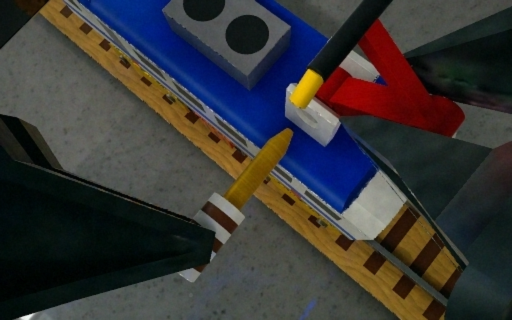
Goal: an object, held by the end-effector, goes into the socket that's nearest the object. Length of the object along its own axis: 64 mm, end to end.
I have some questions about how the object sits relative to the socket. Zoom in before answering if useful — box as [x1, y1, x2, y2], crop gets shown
[220, 60, 360, 200]
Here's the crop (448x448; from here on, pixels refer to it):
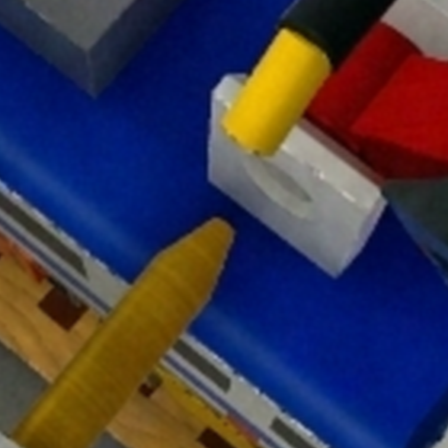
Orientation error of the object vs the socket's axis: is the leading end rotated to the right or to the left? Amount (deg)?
Left, 1 degree
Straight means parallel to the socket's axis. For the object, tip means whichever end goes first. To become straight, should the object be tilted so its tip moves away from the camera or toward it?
It should be tilted so its tip moves toward the camera.
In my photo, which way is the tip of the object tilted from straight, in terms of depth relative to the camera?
Away from the camera
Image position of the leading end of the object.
[224, 226]
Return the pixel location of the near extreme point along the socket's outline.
[289, 176]
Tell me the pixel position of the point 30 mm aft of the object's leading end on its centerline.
[63, 424]
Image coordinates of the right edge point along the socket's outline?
[314, 213]
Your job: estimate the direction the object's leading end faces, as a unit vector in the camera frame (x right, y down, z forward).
[0.62, -0.75, 0.23]
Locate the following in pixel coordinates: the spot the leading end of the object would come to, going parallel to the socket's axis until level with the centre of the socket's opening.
[269, 174]
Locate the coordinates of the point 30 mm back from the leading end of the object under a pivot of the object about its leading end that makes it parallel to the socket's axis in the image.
[57, 422]
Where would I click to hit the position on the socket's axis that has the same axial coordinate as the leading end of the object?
[236, 238]
